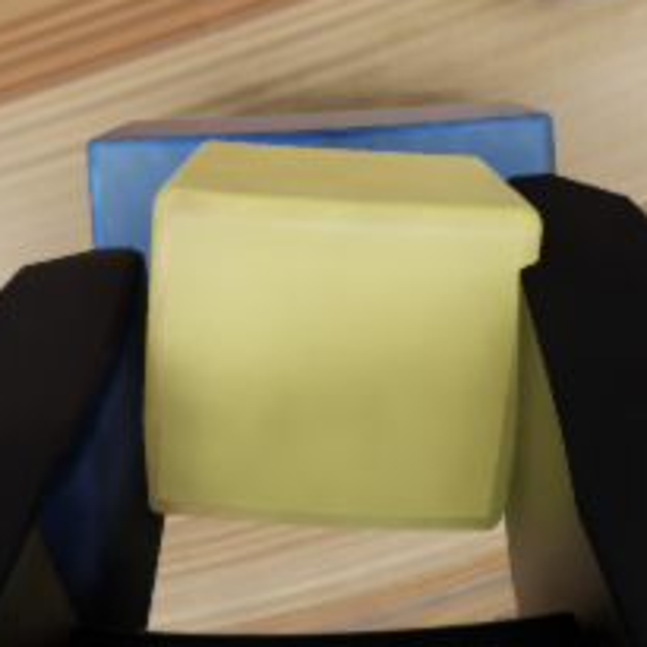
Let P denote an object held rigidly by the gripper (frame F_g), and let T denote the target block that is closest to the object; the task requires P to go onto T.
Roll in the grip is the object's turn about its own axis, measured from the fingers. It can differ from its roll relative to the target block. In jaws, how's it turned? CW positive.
+7°
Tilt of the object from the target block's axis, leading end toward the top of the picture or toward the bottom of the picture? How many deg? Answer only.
up, 1 degree
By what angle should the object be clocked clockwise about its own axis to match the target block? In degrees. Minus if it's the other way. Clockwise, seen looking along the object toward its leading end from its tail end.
-7
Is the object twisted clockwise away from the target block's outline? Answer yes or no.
Yes
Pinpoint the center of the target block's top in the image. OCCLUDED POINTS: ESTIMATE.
(325, 240)
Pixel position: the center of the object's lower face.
(332, 278)
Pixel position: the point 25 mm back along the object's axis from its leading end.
(335, 359)
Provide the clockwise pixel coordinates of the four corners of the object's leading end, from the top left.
(200, 138), (482, 155), (457, 405), (186, 388)
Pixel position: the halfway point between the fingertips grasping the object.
(325, 308)
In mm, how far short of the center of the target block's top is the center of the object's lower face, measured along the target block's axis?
Can't tell exactly when looking along the axis: about 12 to 25 mm. A look from the side would help.
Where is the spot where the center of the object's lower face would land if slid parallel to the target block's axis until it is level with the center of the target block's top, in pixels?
(329, 243)
